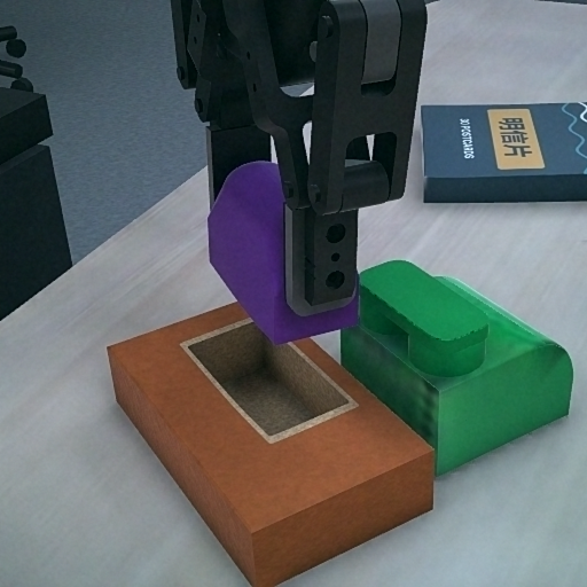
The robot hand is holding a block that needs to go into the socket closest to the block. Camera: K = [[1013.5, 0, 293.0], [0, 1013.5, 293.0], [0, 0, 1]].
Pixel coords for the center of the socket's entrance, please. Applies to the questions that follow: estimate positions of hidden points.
(264, 373)
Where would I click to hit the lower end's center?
(278, 293)
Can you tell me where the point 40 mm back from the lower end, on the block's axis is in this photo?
(279, 190)
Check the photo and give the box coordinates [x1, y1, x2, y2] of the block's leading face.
[207, 247, 358, 348]
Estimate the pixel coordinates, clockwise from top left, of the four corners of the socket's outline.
(185, 346), (261, 318), (350, 403), (267, 437)
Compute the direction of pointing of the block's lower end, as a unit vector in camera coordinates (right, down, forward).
[-0.01, 0.86, 0.51]
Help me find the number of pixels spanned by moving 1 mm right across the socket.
2.7
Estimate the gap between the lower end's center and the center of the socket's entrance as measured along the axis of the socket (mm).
31.6 mm
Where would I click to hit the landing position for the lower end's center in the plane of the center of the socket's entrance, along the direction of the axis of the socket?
(284, 366)
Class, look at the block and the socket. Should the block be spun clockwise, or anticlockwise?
anticlockwise
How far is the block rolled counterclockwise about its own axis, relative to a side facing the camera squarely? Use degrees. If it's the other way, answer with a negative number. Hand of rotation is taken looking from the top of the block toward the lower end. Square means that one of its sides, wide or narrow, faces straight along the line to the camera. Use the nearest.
23
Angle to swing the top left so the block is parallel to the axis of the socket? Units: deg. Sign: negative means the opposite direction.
4
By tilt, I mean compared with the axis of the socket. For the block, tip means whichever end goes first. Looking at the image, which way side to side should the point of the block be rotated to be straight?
Right
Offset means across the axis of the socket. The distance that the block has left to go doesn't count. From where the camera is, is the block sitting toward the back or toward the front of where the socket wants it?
back
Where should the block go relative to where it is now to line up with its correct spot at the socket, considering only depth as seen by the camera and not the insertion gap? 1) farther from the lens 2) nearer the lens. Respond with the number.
2
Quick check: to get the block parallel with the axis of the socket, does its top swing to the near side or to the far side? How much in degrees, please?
near side, 1°
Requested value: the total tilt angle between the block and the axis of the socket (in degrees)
4°
